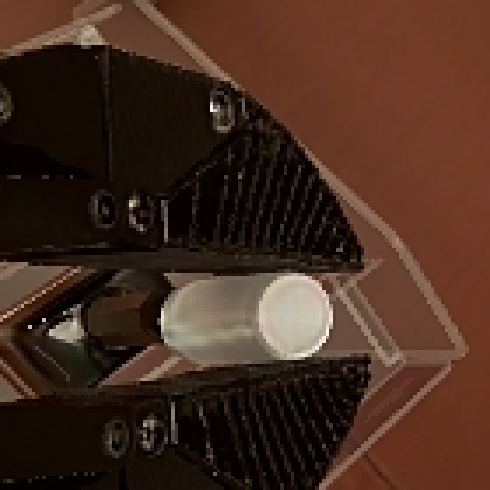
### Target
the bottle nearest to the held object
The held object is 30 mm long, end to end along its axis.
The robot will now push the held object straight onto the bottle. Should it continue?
Not yet. Tilt the held object's tail end 5° towards the camera, pivoting on its leading end. Shift the held object 1.9 mm up in the image and 3.5 mm away from the camera. Then push it straight on.
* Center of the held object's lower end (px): (202, 322)
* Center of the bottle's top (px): (168, 316)
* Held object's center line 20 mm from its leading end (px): (262, 318)
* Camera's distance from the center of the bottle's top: 23.6 cm
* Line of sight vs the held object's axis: 29°
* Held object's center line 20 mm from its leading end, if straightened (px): (253, 318)
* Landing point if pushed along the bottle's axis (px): (152, 326)
